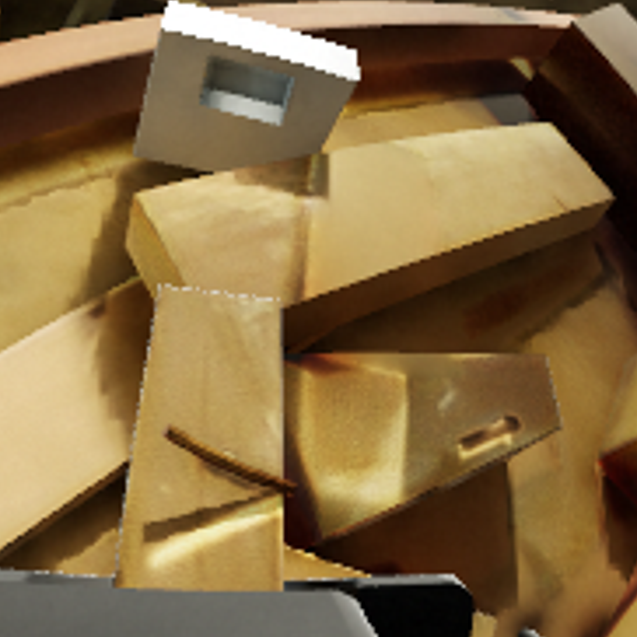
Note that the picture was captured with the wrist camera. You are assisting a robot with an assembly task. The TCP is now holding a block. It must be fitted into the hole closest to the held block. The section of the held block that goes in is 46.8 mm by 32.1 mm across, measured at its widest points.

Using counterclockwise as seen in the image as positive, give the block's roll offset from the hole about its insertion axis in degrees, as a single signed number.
9
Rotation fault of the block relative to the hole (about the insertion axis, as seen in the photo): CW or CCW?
CCW
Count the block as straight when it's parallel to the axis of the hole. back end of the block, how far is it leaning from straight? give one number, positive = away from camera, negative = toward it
-13°
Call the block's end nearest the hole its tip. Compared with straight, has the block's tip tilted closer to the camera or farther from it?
Farther from the camera.
